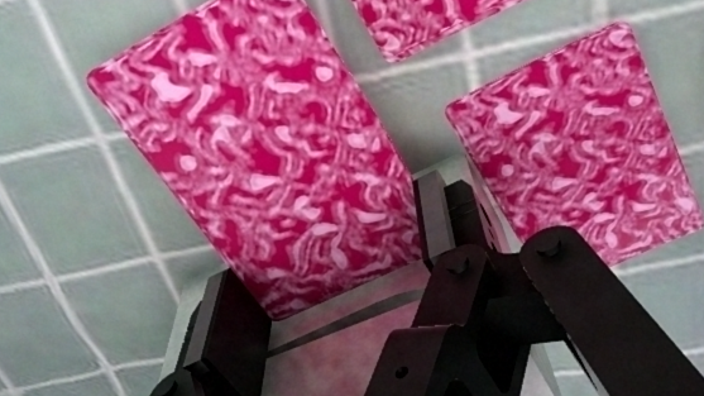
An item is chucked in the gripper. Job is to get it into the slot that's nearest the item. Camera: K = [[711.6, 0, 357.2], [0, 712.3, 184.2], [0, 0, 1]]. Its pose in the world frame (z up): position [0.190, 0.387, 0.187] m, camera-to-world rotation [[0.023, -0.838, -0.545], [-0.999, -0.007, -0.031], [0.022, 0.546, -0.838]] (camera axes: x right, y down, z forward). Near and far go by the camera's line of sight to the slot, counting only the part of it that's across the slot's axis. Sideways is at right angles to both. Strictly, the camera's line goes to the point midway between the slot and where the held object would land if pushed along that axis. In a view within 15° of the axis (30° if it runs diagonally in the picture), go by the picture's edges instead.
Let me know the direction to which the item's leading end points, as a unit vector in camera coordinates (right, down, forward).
[0.48, 0.76, 0.43]
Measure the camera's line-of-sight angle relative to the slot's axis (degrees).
53
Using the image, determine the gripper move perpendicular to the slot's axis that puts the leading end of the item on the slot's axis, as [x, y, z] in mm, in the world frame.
[-5.7, 9.9, 10.7]
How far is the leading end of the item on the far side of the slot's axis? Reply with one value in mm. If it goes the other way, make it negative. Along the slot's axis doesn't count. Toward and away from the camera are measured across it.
5
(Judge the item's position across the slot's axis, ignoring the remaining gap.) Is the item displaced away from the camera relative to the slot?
Yes
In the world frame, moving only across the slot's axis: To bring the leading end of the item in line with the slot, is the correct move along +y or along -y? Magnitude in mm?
10 mm +y
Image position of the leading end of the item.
(361, 286)
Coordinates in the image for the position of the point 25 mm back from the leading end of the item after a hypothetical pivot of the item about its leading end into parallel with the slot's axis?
(316, 223)
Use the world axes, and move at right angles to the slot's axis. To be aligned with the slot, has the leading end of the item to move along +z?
yes
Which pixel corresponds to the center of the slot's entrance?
(325, 329)
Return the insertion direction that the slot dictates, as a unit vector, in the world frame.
[-0.87, -0.50, 0.00]
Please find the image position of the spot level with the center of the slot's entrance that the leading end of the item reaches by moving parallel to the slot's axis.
(361, 286)
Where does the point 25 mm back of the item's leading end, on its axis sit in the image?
(315, 220)
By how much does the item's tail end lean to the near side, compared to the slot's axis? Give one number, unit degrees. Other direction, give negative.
-3
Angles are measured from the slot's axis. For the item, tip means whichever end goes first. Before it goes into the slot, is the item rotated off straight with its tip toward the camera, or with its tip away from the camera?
It's rotated with its tip toward the camera.
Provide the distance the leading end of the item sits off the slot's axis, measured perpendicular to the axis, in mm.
16
